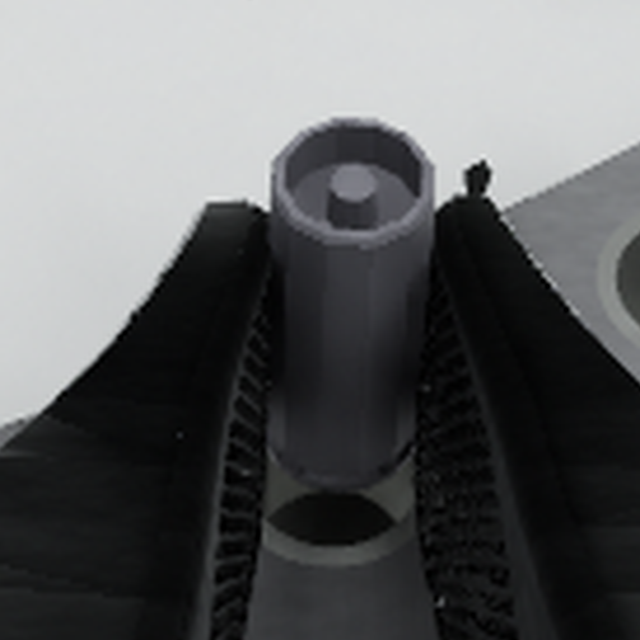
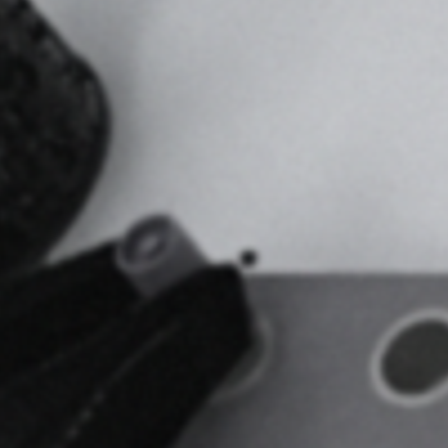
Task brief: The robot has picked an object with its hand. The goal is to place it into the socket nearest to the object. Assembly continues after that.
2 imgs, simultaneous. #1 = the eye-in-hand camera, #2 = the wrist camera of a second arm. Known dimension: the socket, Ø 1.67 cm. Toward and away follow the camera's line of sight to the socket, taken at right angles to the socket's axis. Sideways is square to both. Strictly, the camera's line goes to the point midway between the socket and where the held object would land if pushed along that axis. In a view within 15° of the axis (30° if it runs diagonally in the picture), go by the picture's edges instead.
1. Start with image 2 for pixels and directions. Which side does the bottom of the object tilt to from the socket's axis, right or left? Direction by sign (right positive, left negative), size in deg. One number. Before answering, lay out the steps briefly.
Bottom at (225, 335)
30 mm back along its center line: (160, 259)
If it were straight, that would be at (156, 261)
The difference has a component of 4.9 px right
At about 5.69 px/mm, that's 4.9 / 5.69 = 0.9 mm
Its top leans asin(0.9 / 30) = 2° that way, so its bottom points left
Answer: -2

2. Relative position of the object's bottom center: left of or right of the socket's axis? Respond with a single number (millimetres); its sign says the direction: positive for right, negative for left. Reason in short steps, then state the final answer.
Bottom at (225, 335), socket at (226, 354)
Gap along the axis ≈ 5.0 mm
Pushed straight in, it lands at (236, 347)
Its miss has a component of 12.2 px right
Scale that way ≈ 5.17 px/mm
Offset = 12.2 / 5.17 = 2.4 mm
Answer: 2.4
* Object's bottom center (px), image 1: (340, 423)
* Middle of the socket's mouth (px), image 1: (333, 468)
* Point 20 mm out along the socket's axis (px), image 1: (336, 362)
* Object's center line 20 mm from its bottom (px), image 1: (347, 302)
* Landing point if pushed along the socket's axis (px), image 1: (339, 447)

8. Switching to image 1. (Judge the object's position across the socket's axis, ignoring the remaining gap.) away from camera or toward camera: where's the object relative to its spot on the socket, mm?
away from camera, 2.3 mm
